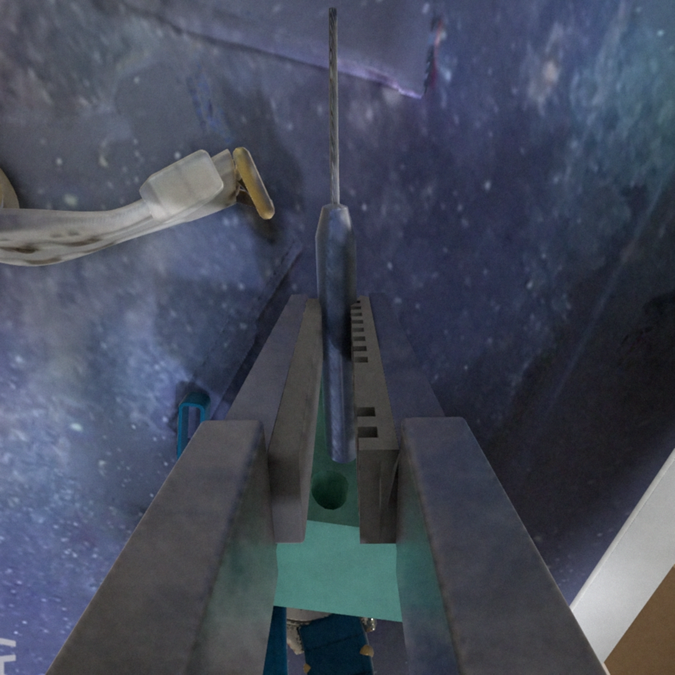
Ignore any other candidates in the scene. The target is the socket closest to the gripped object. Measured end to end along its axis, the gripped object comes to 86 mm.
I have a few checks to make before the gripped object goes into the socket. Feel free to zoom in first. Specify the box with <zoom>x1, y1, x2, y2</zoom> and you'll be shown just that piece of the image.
<zoom>190, 190, 520, 520</zoom>
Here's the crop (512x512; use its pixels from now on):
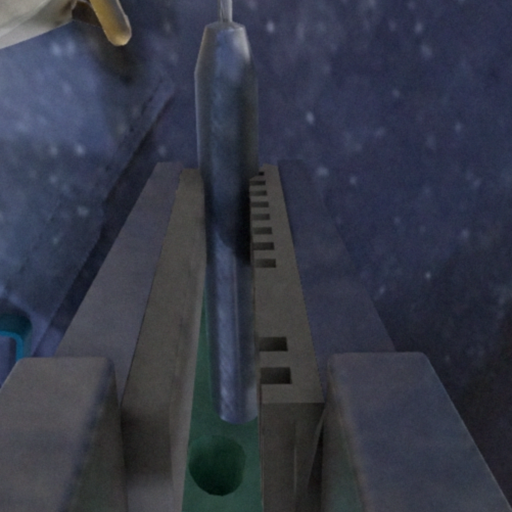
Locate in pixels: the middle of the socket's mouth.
(217, 463)
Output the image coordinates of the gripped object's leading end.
(237, 401)
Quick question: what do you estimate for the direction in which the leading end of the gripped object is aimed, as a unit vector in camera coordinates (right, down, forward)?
[0.03, 0.93, 0.37]
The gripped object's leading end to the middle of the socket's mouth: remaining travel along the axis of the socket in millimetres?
7.8 mm
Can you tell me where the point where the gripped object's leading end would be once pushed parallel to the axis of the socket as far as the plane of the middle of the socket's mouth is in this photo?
(229, 442)
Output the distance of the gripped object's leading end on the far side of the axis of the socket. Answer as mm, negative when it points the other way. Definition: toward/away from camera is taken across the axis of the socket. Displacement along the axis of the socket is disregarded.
5.2
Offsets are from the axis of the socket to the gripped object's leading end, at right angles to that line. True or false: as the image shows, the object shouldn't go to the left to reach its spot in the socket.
False
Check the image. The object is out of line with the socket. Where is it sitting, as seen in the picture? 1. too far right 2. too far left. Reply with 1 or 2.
1
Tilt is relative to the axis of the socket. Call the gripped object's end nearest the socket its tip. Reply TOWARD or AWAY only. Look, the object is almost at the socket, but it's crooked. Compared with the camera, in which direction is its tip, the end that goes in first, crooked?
AWAY
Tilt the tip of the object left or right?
Left
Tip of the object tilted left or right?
Right
